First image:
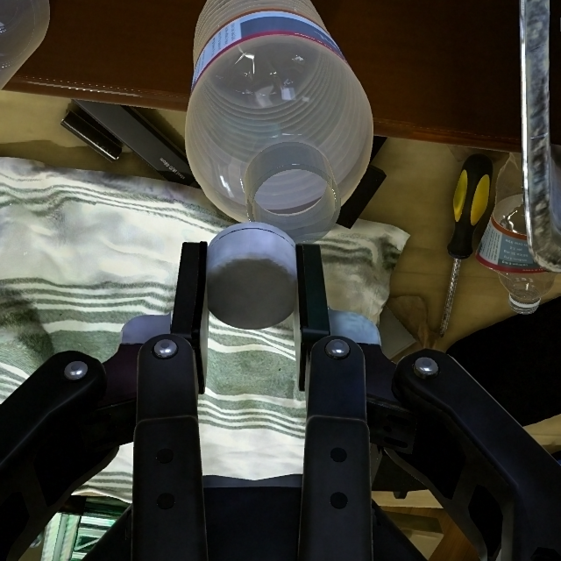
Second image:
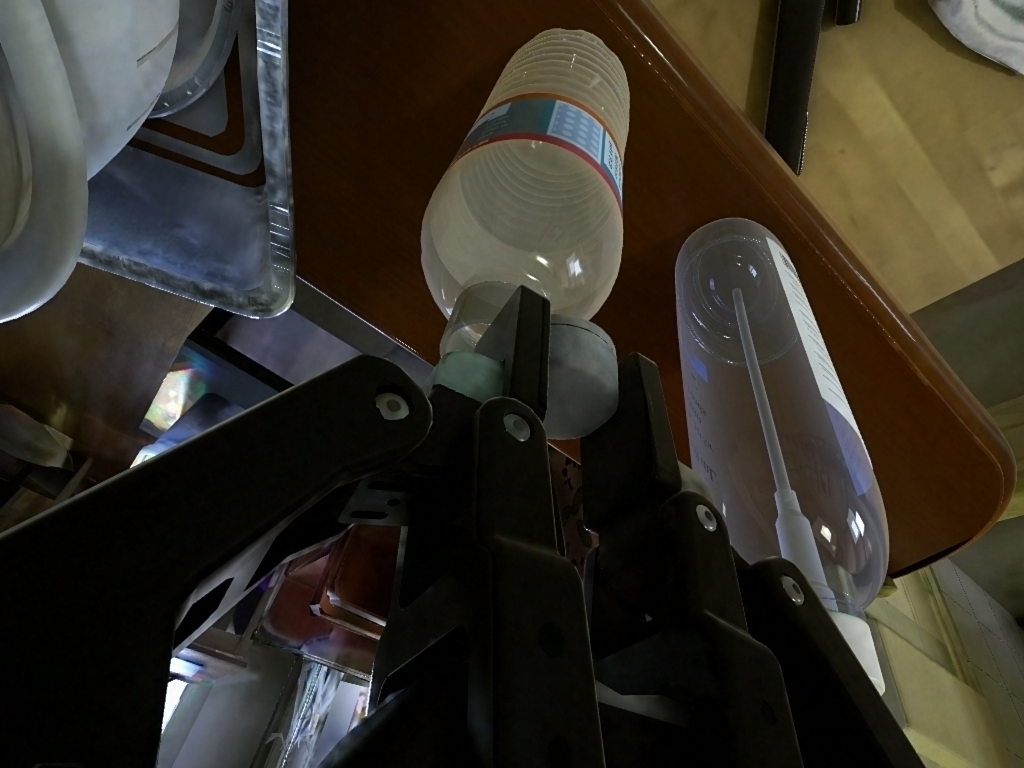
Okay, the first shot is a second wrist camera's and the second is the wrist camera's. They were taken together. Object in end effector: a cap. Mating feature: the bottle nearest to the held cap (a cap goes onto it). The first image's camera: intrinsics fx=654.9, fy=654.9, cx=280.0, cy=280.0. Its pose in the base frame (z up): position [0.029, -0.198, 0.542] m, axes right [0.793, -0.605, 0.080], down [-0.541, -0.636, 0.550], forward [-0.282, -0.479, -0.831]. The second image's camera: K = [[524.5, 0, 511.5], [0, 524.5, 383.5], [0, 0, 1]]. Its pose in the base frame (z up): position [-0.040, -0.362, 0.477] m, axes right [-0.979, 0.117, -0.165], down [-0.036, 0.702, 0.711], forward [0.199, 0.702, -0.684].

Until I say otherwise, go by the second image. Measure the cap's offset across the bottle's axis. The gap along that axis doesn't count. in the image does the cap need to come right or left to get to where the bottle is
left
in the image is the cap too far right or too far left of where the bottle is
too far right
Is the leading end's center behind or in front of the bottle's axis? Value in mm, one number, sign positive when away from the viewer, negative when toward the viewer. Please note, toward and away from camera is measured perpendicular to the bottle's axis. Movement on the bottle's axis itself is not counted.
-9
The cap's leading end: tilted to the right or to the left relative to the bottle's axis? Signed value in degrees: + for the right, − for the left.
-4
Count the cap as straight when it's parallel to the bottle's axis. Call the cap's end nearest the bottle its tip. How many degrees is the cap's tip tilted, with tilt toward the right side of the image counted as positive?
-4°
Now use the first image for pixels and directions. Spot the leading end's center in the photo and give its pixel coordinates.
[252, 261]
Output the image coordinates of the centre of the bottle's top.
[294, 208]
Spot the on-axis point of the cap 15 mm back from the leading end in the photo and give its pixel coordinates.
[251, 293]
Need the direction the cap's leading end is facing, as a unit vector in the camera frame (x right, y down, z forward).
[-0.02, -0.58, 0.81]
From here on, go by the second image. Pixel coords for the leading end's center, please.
[559, 357]
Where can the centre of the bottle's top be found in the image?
[489, 359]
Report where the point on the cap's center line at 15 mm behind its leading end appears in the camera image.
[556, 404]
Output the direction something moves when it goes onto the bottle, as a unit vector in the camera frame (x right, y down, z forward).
[0.16, -0.71, 0.68]
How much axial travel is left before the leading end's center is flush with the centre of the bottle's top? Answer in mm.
3 mm
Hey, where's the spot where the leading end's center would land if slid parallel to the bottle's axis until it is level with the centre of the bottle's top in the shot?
[560, 348]
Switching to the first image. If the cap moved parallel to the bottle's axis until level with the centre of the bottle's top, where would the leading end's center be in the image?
[251, 255]
